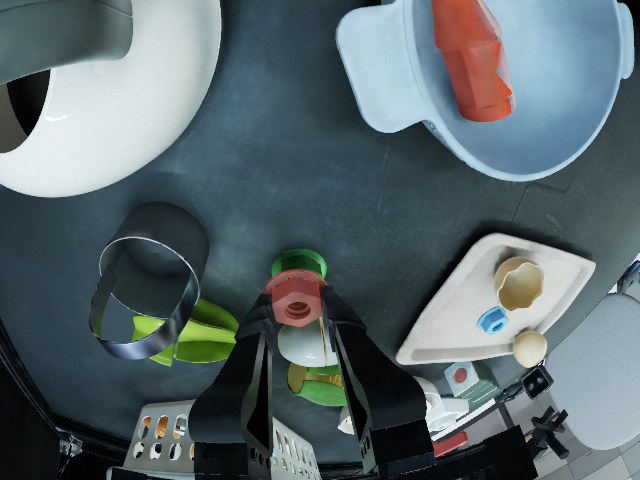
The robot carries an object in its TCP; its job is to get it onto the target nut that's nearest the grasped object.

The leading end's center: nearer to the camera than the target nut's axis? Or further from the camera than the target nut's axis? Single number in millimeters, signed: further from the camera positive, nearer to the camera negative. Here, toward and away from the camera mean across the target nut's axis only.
-7
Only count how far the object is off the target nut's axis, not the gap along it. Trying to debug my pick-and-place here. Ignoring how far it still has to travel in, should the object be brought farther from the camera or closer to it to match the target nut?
Farther
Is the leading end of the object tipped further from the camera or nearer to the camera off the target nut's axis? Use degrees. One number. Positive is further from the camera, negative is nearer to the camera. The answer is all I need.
0.5
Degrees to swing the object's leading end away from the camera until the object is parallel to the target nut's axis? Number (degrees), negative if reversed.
-0.5
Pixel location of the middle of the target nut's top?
(300, 283)
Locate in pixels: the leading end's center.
(295, 292)
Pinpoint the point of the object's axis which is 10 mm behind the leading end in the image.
(297, 306)
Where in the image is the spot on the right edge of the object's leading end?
(328, 289)
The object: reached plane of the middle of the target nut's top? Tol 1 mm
No
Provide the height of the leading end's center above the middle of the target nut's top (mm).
14
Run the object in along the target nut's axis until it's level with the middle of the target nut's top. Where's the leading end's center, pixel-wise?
(294, 275)
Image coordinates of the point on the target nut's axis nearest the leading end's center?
(302, 301)
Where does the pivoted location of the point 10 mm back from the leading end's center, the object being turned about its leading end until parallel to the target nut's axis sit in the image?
(297, 306)
